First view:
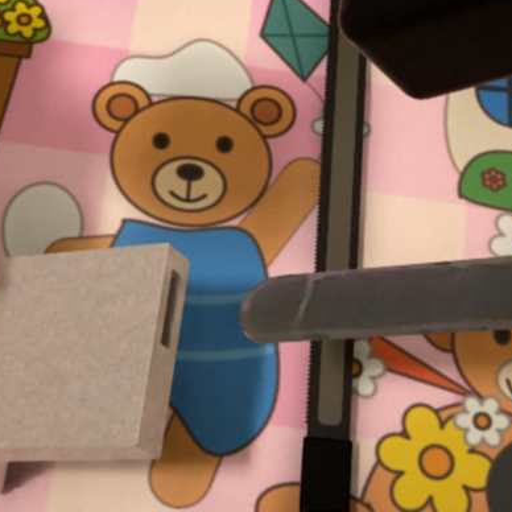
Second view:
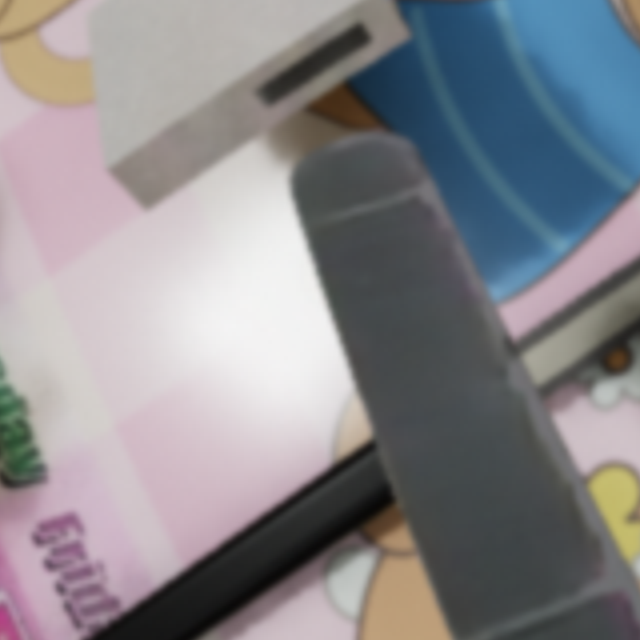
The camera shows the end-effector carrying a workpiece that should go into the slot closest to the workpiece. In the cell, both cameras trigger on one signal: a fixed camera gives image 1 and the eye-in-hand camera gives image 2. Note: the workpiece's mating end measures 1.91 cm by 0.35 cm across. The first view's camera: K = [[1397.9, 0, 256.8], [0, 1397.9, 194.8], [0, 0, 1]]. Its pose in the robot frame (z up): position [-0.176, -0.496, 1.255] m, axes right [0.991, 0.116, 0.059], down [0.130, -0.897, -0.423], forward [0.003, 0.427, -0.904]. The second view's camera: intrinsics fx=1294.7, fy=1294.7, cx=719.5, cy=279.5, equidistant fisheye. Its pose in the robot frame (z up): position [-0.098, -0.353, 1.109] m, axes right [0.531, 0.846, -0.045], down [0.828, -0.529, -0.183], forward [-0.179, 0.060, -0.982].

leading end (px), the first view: [243, 310]
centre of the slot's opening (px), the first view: [170, 308]
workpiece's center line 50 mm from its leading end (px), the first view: [439, 296]
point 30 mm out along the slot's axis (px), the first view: [280, 301]
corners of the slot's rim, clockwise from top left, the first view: [172, 268], [180, 274], [169, 349], [160, 343]
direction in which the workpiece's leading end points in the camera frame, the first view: [-0.89, 0.10, 0.45]
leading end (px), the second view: [344, 146]
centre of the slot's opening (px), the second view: [313, 65]
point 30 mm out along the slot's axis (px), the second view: [357, 176]
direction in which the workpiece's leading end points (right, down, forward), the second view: [-0.44, -0.62, 0.65]
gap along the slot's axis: 19.0 mm
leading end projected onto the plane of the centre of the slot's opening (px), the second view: [317, 78]
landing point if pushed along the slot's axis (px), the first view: [175, 315]
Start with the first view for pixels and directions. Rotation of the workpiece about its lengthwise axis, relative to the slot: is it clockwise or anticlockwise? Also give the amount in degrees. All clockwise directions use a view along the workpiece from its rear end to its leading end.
clockwise, 20°
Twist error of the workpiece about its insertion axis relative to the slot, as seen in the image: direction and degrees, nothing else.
clockwise 20°
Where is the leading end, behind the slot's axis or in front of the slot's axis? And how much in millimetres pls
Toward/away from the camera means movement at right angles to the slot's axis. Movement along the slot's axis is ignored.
behind, 2.1 mm
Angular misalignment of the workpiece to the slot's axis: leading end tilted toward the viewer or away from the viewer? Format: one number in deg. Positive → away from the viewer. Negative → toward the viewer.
1
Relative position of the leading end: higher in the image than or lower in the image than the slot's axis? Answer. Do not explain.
lower
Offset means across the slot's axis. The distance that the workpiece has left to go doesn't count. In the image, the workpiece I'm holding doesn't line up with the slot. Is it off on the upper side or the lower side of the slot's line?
lower
